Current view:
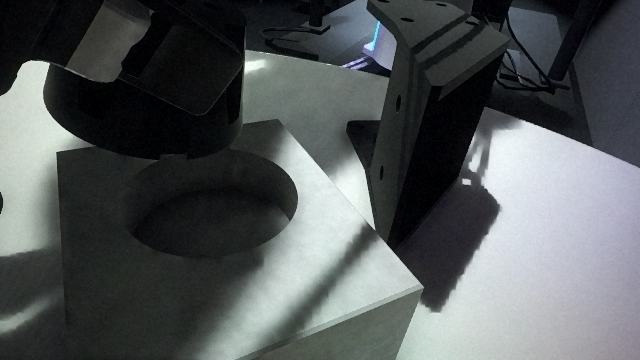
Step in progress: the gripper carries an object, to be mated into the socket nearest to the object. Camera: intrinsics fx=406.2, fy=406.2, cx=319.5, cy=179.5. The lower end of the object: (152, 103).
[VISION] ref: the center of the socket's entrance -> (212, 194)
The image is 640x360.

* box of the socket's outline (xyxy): [119, 148, 297, 257]
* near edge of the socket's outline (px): (224, 256)
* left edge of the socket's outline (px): (119, 204)
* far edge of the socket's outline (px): (204, 148)
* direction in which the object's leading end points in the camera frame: [-0.35, 0.75, 0.57]
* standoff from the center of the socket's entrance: 30 mm
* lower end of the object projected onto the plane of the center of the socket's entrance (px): (163, 174)
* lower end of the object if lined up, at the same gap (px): (208, 121)
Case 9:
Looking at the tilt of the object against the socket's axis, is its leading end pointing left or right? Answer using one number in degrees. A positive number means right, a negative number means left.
-13
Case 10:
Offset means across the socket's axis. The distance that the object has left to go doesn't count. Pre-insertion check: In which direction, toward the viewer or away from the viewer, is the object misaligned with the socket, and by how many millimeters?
Away from the viewer, 15 mm
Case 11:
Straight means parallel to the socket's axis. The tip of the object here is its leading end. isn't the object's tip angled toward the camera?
no
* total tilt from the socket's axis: 14°
